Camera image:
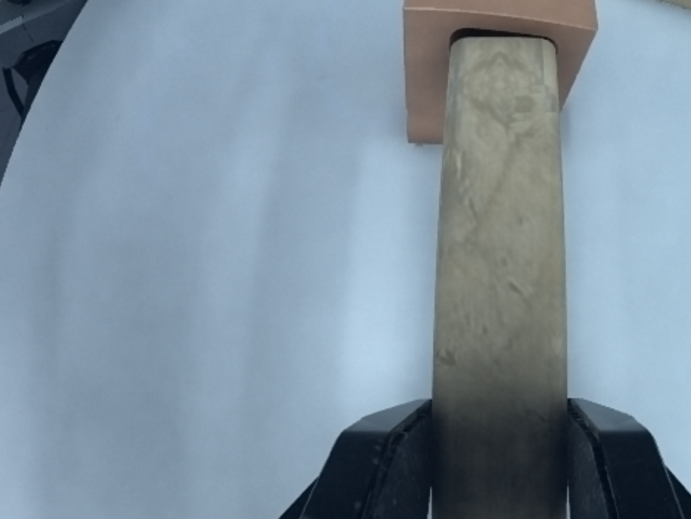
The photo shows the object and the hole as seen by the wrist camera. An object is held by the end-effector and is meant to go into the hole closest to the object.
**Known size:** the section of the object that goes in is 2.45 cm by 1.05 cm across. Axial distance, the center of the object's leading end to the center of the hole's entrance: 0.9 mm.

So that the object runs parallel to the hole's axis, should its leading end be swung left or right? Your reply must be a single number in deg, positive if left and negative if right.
-1
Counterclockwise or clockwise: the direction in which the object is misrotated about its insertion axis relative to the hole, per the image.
counterclockwise
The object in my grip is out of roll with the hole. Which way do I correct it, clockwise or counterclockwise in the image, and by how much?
Clockwise, by 8°.
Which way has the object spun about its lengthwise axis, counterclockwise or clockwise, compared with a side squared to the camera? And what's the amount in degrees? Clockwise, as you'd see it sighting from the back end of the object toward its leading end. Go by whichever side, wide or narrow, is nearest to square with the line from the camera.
0°
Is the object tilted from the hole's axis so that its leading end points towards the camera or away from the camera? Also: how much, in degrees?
0°
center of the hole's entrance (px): [503, 48]
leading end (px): [503, 49]
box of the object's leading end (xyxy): [451, 34, 555, 64]
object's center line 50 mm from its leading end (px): [500, 229]
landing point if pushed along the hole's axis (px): [503, 47]
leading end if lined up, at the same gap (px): [503, 50]
